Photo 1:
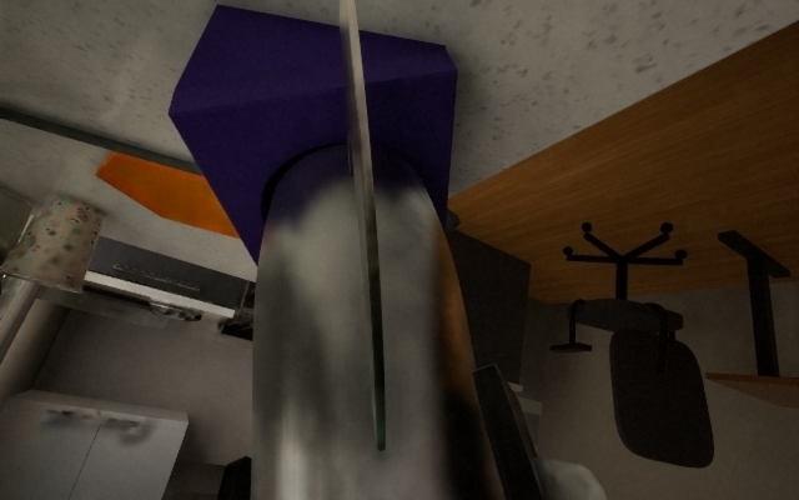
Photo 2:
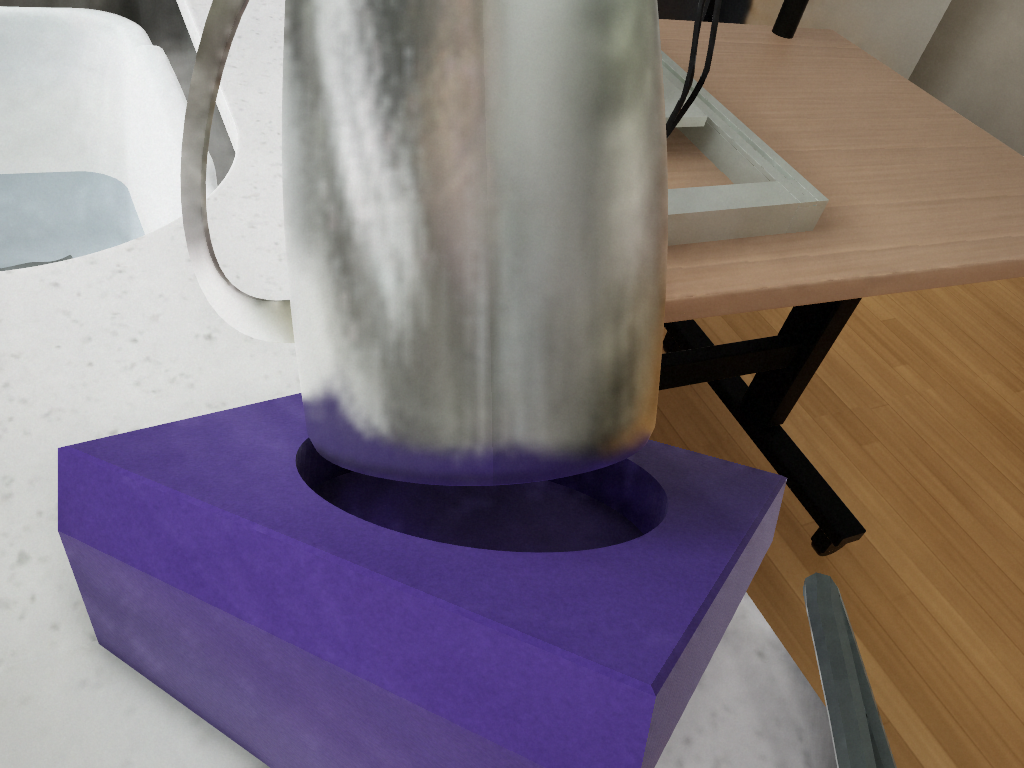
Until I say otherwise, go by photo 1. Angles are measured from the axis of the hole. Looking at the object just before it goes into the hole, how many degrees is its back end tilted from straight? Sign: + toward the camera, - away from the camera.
+8°
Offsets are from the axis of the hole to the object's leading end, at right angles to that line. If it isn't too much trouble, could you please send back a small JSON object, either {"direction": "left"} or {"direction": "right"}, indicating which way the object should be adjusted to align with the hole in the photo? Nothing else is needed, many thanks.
{"direction": "left"}
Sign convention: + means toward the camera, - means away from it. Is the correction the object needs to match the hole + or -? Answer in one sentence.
The correction is -.
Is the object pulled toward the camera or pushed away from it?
pulled
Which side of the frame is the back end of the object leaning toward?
Left
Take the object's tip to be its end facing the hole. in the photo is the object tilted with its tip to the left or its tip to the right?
right
